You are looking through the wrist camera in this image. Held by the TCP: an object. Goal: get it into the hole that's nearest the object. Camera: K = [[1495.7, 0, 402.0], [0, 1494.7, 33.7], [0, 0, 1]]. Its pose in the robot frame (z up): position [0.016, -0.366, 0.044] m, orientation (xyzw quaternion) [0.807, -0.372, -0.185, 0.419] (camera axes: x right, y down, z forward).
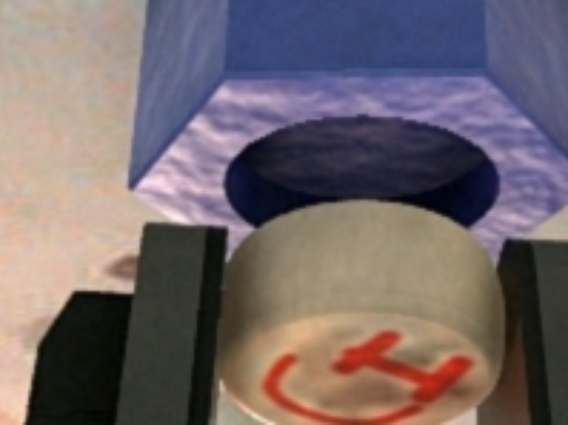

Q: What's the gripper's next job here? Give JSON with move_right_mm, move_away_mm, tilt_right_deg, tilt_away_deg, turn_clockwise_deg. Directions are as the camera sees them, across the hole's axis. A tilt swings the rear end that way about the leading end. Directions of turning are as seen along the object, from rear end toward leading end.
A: {"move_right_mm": 0.2, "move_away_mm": 4.5, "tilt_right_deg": -1, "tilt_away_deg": 6, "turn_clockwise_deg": 0}
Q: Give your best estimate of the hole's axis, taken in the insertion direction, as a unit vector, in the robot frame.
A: [0.00, 0.00, -1.00]
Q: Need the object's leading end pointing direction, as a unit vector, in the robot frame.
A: [-0.09, -0.06, -0.99]
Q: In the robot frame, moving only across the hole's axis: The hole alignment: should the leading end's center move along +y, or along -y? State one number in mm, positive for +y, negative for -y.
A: -3.0
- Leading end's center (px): [359, 273]
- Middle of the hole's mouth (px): [362, 189]
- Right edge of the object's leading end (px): [496, 272]
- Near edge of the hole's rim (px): [362, 115]
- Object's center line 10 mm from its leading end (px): [360, 378]
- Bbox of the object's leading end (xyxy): [223, 193, 496, 343]
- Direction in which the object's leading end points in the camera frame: [-0.03, -0.75, 0.67]
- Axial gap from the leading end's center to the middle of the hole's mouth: 10.8 mm
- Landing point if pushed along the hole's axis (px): [360, 164]
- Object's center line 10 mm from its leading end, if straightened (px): [359, 384]
